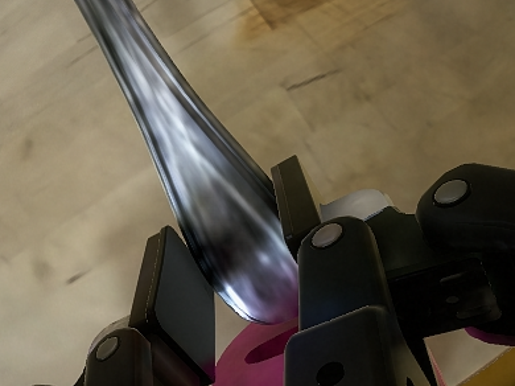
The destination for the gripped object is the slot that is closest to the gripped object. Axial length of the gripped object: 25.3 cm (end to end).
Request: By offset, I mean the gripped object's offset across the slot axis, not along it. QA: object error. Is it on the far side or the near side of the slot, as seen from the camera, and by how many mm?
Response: Far side, 6.1 mm
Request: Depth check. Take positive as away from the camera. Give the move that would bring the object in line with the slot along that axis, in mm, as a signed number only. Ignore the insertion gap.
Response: -6.1
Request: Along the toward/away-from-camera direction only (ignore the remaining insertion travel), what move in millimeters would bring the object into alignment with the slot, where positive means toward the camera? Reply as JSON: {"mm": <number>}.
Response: {"mm": 6.1}
